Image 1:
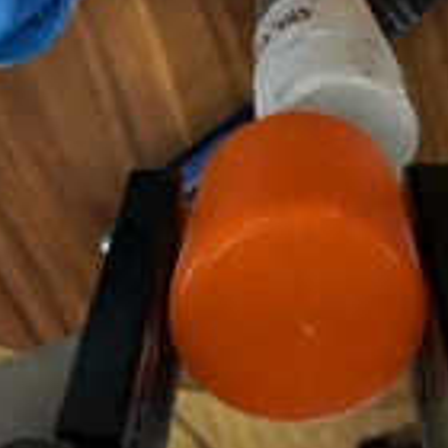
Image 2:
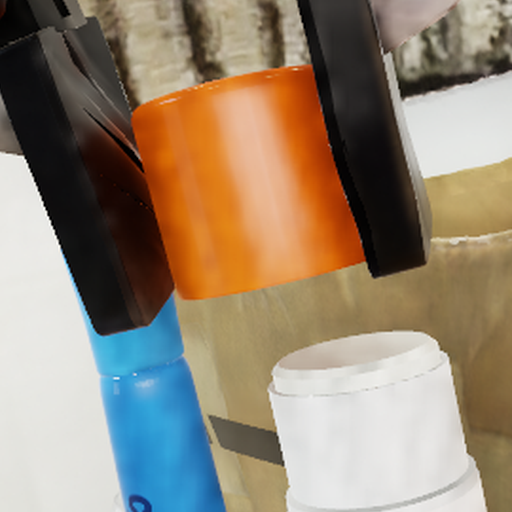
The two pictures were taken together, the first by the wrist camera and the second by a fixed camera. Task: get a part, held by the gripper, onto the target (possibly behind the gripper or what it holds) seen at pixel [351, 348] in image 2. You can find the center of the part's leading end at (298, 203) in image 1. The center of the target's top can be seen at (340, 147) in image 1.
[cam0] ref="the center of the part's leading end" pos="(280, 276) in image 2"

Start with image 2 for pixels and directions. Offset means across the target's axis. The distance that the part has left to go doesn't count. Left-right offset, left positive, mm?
7 mm
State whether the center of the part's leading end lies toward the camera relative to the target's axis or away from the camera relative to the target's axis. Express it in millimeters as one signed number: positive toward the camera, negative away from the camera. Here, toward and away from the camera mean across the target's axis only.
1
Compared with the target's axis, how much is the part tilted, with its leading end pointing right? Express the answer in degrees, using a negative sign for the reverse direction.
1.5
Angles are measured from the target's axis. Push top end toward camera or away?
toward
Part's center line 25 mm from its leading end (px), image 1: (304, 321)
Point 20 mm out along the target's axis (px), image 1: (358, 218)
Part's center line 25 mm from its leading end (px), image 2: (236, 88)
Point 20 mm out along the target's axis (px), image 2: (322, 203)
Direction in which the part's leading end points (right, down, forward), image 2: [0.22, 0.97, 0.13]
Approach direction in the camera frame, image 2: [0.19, 0.97, 0.16]
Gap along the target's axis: 12 mm
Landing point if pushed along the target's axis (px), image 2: (298, 360)
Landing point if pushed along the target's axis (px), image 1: (294, 163)
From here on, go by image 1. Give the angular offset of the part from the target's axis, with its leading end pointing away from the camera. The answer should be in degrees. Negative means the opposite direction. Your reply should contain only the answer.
1.9
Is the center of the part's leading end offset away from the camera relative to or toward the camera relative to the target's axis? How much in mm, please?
Away, 1 mm
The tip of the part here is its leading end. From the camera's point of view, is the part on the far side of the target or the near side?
The far side
